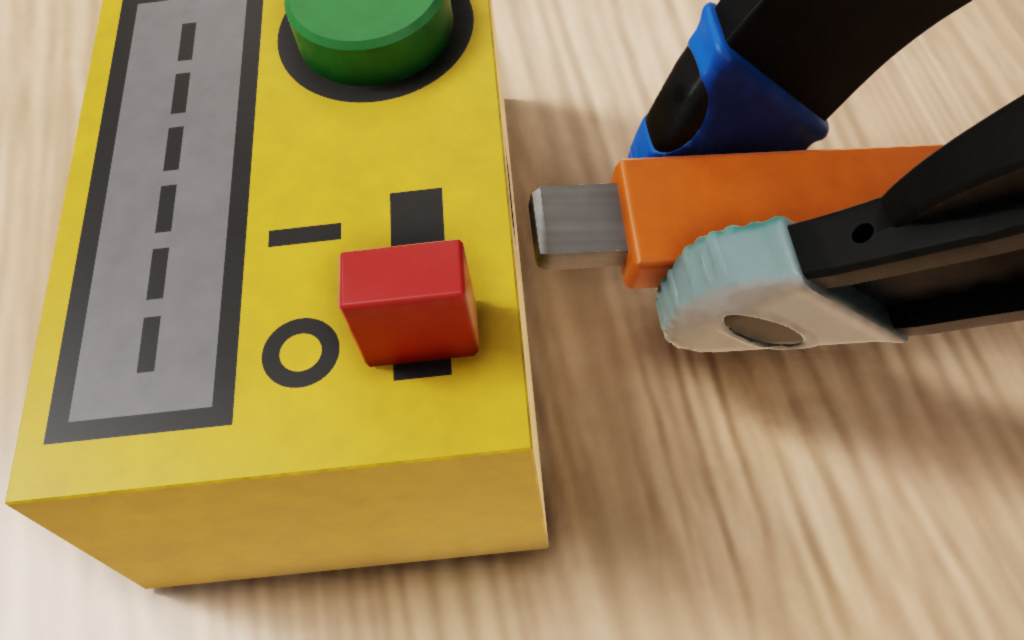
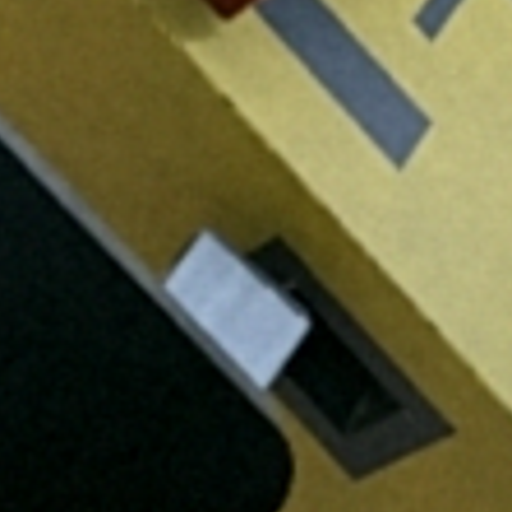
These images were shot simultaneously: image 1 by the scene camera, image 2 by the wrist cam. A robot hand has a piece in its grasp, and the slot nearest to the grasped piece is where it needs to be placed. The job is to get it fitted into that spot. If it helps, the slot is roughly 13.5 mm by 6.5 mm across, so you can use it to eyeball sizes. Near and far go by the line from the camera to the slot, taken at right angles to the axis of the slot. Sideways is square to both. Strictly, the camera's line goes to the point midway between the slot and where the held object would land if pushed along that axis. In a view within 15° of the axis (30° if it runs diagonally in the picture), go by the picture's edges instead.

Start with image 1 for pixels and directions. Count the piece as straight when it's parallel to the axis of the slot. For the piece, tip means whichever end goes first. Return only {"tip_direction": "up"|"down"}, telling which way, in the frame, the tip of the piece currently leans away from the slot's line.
{"tip_direction": "up"}
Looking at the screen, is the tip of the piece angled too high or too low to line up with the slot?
Too high
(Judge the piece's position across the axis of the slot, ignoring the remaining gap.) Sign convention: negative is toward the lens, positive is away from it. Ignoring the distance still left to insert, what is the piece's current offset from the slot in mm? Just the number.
-10
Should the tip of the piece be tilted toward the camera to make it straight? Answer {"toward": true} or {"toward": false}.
{"toward": false}
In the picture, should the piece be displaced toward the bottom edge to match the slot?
No
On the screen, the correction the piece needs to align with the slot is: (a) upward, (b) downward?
(a) upward
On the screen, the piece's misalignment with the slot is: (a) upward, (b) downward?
(b) downward
